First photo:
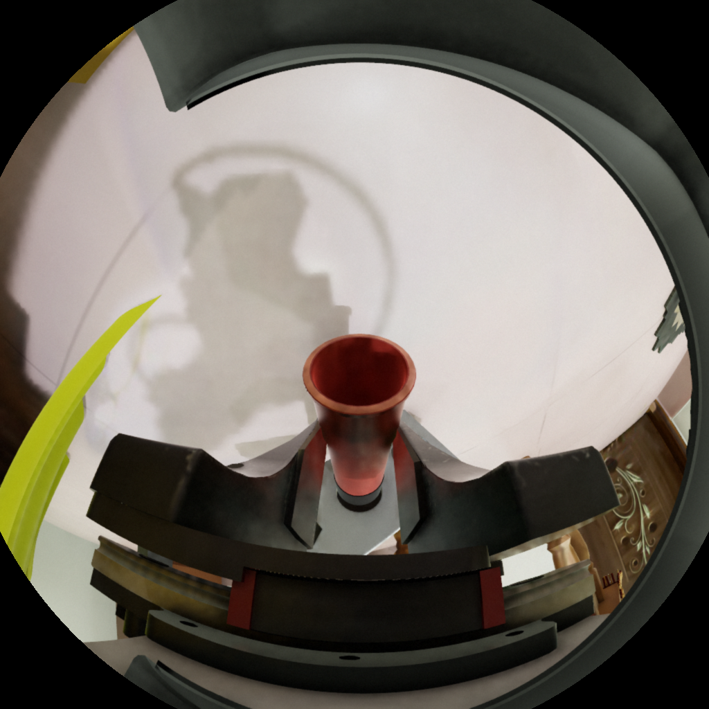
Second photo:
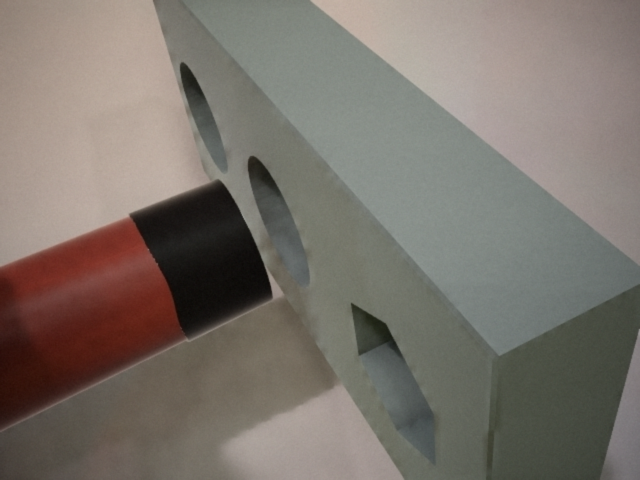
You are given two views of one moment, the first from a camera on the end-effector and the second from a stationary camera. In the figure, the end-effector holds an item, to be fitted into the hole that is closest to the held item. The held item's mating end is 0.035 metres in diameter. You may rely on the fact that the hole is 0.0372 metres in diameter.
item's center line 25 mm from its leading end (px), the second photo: [154, 279]
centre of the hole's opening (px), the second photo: [277, 222]
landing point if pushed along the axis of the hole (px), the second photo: [277, 226]
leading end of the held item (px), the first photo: [358, 484]
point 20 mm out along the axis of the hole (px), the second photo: [206, 252]
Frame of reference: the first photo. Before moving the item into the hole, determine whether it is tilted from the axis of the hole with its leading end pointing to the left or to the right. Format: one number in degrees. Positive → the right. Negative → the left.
0.6
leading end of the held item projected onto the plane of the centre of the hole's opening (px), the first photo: [358, 488]
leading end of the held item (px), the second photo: [244, 240]
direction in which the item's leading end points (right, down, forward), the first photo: [0.01, 0.75, 0.66]
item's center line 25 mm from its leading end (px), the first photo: [359, 472]
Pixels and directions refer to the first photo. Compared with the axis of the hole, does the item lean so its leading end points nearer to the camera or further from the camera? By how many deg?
nearer, 1.0°
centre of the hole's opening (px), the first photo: [359, 490]
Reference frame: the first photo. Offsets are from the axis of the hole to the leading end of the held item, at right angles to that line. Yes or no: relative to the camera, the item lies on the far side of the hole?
Yes
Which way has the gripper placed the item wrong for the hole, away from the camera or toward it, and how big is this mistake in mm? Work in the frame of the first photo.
Away from the camera, 1.7 mm.
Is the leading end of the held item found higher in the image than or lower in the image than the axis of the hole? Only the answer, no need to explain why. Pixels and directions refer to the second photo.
lower
